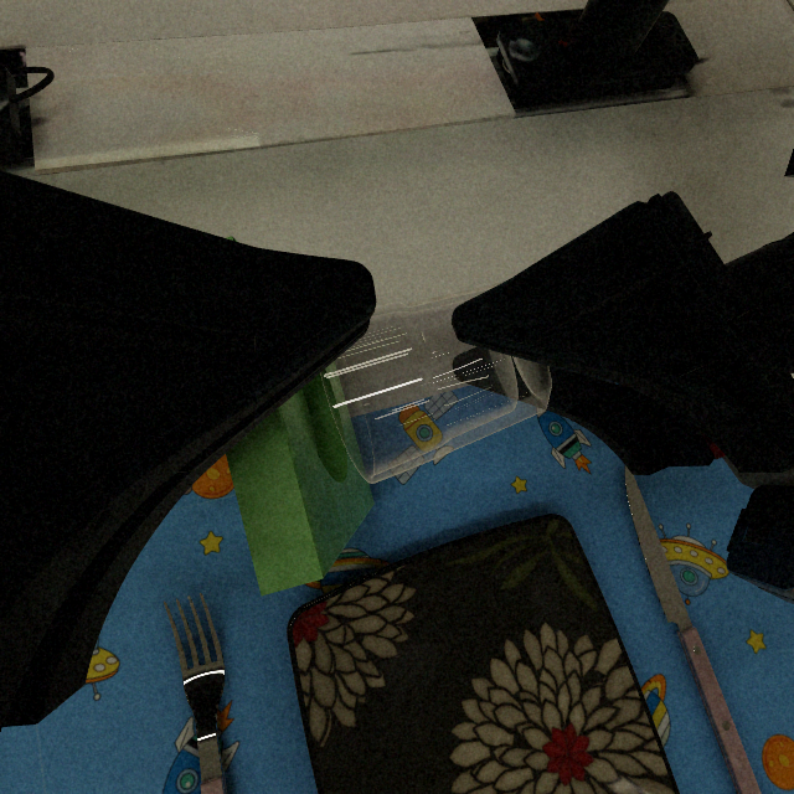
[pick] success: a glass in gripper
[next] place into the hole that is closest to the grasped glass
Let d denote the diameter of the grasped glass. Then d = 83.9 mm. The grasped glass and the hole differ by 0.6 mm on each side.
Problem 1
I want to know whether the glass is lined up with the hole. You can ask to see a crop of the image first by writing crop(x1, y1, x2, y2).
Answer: crop(170, 230, 520, 580)
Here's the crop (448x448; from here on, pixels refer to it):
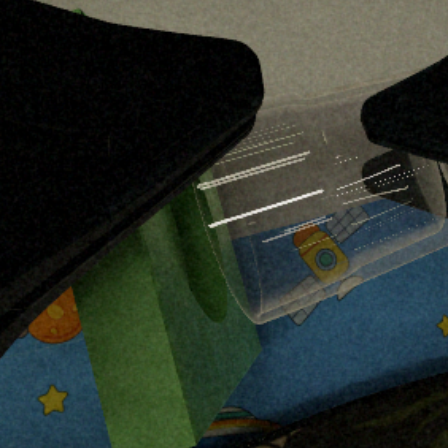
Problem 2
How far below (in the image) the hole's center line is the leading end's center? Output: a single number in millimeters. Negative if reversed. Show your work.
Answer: Leading end at (227, 220), hole at (192, 217)
Gap along the axis ≈ 13.3 mm
Pushed straight in, it lands at (194, 230)
Its miss has a component of 12.5 px down in the image
Scale that way ≈ 2.54 px/mm
Offset = 12.5 / 2.54 = 4.9 mm
Answer: 4.9
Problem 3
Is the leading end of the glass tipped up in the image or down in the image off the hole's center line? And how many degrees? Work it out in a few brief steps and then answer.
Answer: Leading end at (227, 220)
50 mm back along its center line: (350, 180)
If it were straight, that would be at (350, 183)
The difference has a component of 2.8 px up in the image
At about 2.59 px/mm, that's 2.8 / 2.59 = 1.1 mm
Its rear end leans asin(1.1 / 50) = 1° that way, so its leading end points down in the image
Answer: Down, 1 degree
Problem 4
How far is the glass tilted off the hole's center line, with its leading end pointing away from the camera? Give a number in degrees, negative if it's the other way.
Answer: 2
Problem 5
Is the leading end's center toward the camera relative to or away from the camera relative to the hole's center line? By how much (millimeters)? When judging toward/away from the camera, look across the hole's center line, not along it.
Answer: Unclear from this view: probably between 11.0 mm toward and 2.0 mm away. I'd look again from closer, or from another side.
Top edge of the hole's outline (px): (160, 114)
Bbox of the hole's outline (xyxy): [148, 113, 227, 322]
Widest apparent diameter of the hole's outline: 219 px
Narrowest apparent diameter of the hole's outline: 48 px
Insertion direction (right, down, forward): [-0.96, 0.29, 0.04]
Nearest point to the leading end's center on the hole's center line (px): (224, 208)
